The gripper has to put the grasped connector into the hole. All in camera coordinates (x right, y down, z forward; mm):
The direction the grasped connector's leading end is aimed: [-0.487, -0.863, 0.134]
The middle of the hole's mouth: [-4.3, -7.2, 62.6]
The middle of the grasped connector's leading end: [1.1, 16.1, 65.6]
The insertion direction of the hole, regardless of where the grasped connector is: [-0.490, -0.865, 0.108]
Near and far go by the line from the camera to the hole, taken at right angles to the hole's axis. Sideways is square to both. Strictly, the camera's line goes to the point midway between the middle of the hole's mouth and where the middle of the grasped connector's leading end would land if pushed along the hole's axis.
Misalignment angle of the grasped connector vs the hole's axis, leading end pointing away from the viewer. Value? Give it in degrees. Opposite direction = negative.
+1.5
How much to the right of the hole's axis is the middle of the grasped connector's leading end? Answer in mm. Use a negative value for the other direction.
-6.5
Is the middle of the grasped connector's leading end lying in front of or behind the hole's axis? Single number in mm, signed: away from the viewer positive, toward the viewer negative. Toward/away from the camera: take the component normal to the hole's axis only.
+5.8
